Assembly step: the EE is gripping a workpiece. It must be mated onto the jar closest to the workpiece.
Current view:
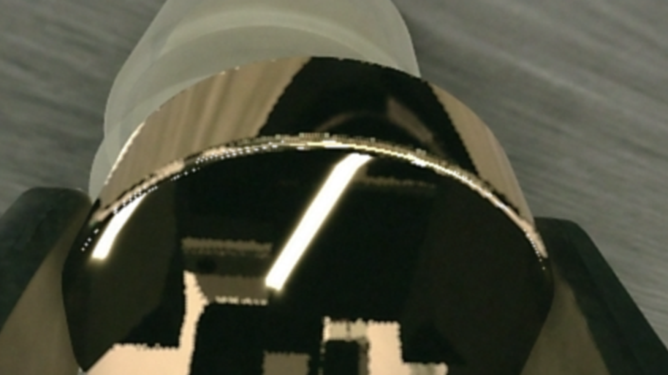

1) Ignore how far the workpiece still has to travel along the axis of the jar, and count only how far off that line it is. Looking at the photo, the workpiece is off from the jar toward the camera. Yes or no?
Yes

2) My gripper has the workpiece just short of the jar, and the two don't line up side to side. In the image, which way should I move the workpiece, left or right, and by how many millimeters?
Left, 8 mm

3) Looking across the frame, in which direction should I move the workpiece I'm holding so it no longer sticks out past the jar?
To the left.
